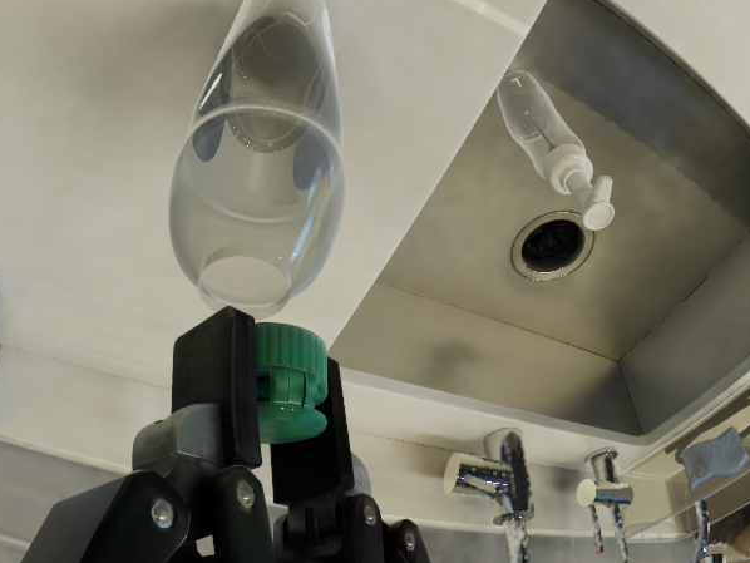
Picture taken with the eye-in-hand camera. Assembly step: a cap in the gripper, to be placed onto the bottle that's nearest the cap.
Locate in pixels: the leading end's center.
[267, 350]
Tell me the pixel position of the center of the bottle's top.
[245, 278]
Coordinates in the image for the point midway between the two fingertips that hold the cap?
[258, 347]
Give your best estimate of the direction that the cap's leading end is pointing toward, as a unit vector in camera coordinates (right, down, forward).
[0.02, -0.87, 0.50]
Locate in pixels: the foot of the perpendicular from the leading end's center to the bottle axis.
[239, 320]
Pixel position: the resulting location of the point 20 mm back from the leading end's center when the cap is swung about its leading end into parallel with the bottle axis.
[261, 418]
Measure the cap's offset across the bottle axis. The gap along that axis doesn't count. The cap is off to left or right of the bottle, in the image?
Right
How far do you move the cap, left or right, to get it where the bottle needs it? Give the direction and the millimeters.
8 mm left
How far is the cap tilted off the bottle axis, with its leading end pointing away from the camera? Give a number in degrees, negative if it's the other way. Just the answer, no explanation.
-11.1
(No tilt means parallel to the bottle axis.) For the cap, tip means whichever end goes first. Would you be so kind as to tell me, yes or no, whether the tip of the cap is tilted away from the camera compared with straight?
No
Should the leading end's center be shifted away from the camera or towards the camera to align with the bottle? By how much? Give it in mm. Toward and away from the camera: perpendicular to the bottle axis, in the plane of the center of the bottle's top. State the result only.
towards, 10 mm
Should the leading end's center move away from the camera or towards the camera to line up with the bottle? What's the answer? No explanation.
towards
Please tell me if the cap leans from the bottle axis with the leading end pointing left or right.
left
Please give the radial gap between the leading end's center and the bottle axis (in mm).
13 mm
